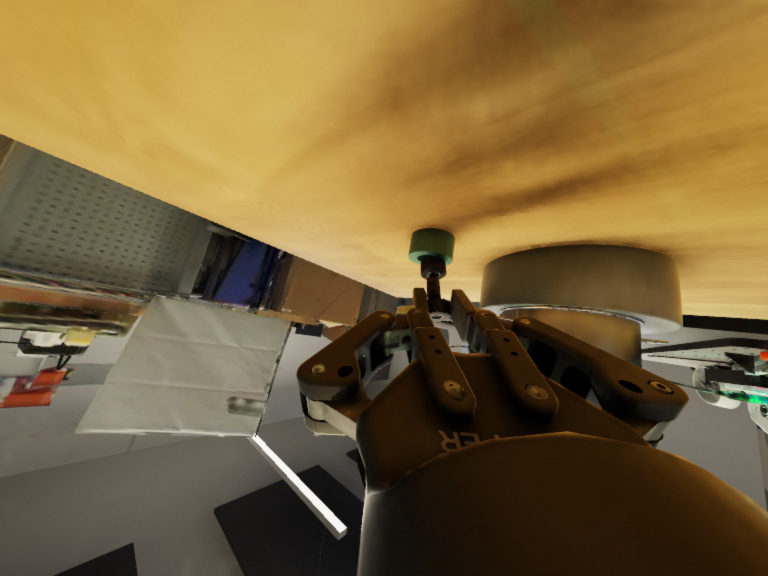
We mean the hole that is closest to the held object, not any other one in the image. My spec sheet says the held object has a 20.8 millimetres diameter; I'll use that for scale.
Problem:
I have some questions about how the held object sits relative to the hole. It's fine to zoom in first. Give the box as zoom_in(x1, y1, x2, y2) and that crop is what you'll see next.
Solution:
zoom_in(380, 230, 500, 350)
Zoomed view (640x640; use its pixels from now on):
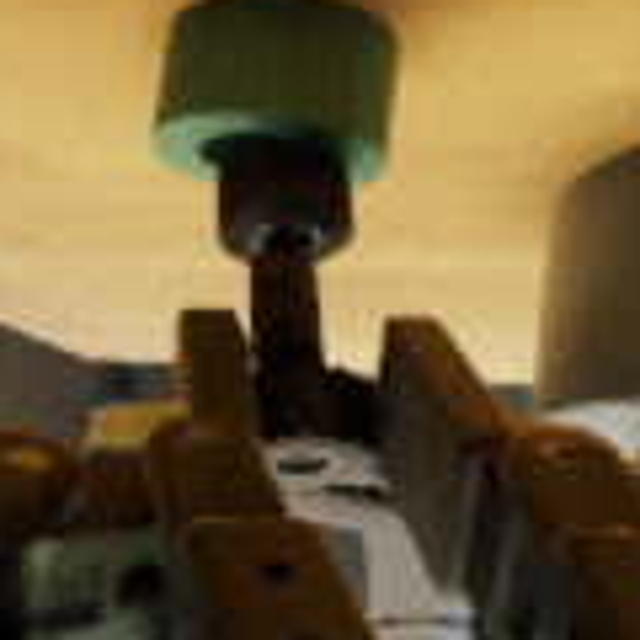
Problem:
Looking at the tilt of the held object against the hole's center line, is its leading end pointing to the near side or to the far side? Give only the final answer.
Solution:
far side
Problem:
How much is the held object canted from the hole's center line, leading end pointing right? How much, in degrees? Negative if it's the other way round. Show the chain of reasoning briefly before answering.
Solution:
Leading end at x=281, y=177
30 mm back along its center line: x=293, y=346
If it were straight, that would be at x=254, y=361
The difference has a component of 34.7 px right
At about 6.8 px/mm, that's 34.7 / 6.8 = 5.1 mm
Its back end leans asin(5.1 / 30) = 10° that way, so its leading end points left
Final answer: -10
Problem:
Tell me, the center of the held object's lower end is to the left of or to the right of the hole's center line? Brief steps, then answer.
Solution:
Leading end at x=281, y=177, hole at x=265, y=158
Gap along the axis ≈ 3.6 mm
Pushed straight in, it lands at x=284, y=156
Its miss has a component of 18.8 px right
Scale that way ≈ 6.35 px/mm
Offset = 18.8 / 6.35 = 3.0 mm
Final answer: right
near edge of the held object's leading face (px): x=284, y=138
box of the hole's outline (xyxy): [198, 133, 334, 181]
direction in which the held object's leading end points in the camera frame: [0.05, -0.88, 0.48]
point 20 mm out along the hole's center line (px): x=247, y=277
